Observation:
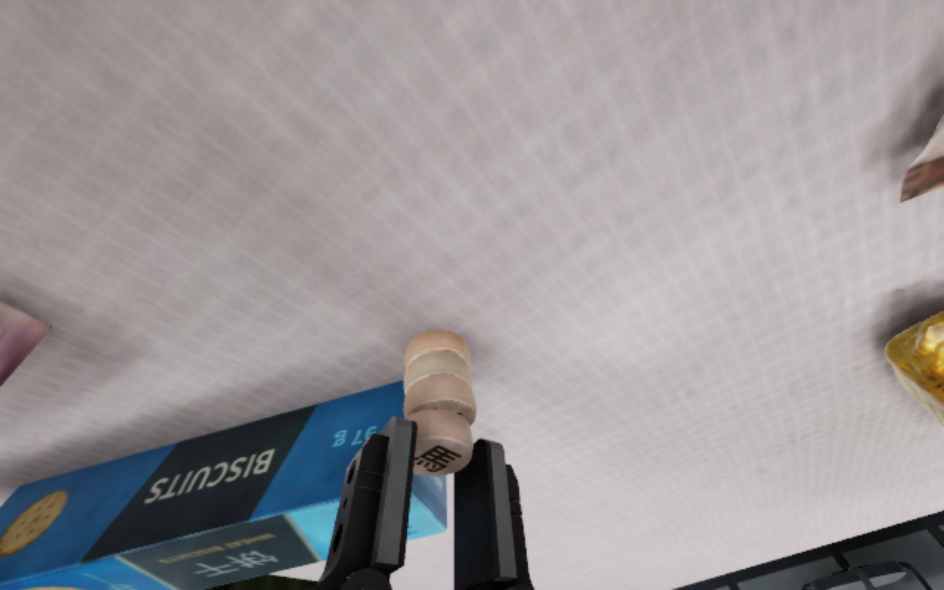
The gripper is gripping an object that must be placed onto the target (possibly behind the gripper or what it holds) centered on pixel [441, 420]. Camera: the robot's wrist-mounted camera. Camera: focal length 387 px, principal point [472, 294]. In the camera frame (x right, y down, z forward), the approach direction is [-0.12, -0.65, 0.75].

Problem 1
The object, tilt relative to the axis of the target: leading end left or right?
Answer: Right
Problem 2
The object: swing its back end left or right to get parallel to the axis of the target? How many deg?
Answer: Right, 3°
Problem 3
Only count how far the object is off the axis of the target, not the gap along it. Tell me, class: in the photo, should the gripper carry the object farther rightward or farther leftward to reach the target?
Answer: It should carry it farther rightward.
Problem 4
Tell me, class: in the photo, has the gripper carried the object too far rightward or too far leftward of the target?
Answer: It has carried it too far leftward.
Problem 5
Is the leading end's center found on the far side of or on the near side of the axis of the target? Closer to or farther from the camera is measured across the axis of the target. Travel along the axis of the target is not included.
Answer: Far side
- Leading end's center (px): [434, 429]
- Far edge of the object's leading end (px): [435, 448]
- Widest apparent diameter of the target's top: 72 px
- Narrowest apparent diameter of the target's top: 39 px
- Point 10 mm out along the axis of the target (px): [442, 448]
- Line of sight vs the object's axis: 58°
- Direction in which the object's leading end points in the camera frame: [-0.06, -0.63, 0.78]
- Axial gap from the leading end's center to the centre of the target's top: 2 mm
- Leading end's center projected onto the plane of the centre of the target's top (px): [434, 423]
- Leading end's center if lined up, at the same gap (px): [441, 426]
